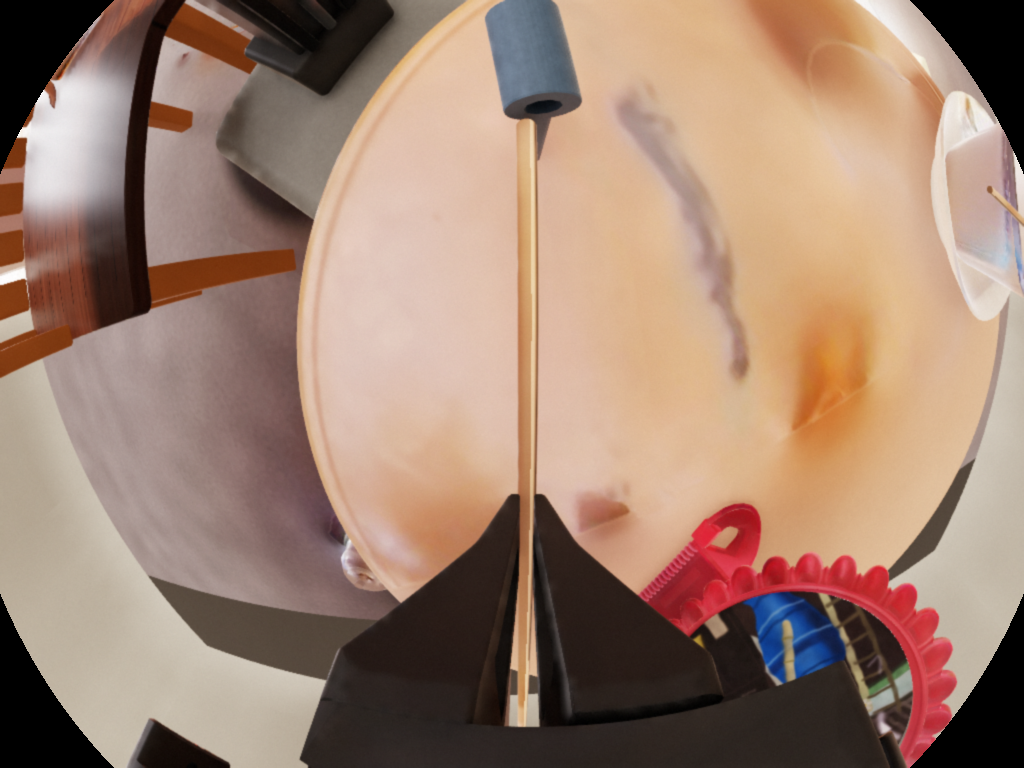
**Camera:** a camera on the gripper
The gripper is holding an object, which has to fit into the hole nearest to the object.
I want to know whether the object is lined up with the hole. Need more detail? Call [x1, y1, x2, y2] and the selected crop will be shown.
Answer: [460, 70, 590, 200]
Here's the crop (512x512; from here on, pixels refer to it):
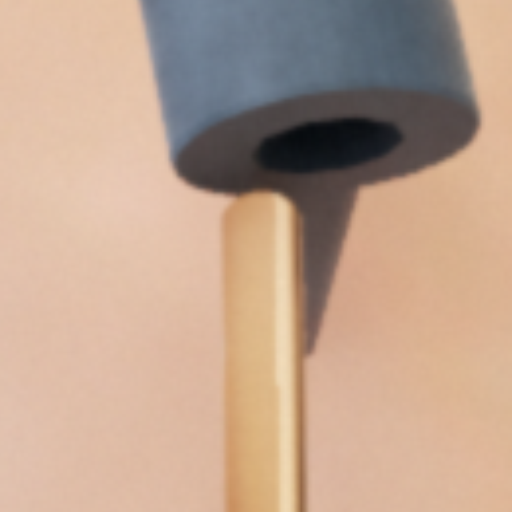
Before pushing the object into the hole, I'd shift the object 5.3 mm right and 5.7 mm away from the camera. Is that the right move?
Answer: No. That move goes the wrong way. Tilt the object's rear end 8° right and 11° away from the camera, pivoting on its leading end. Move the object 5.3 mm right and 5.7 mm towards the camera. Then guide it straight in.
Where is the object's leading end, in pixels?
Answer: (261, 205)
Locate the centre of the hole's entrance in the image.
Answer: (327, 146)
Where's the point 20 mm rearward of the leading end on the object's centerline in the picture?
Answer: (264, 451)
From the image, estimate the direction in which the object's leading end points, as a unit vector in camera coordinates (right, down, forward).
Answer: [0.00, -0.99, -0.17]
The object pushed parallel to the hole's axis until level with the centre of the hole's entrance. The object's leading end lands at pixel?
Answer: (256, 184)
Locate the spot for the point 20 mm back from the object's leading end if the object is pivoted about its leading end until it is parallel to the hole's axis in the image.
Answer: (308, 461)
